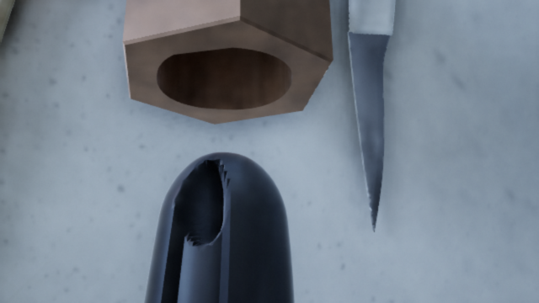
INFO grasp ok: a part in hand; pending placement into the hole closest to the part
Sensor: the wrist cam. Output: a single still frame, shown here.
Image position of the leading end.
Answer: [225, 155]
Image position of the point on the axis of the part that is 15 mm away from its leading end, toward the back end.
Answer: [222, 237]
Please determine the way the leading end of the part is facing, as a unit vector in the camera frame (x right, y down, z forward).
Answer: [0.01, -0.95, 0.32]
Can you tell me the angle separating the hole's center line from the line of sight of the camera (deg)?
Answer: 62
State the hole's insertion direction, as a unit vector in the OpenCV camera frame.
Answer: [-0.01, -0.94, 0.35]
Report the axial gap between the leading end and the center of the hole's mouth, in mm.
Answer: 22
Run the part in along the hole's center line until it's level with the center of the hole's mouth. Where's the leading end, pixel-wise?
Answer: [227, 50]
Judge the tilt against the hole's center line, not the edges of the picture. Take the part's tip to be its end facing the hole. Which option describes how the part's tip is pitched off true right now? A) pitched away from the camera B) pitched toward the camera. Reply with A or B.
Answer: B
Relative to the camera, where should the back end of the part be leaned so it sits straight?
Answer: Toward the camera
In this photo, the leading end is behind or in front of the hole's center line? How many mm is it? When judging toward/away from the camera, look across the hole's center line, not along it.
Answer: 13 mm in front
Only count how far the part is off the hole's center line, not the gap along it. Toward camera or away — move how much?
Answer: 13 mm away from the camera.
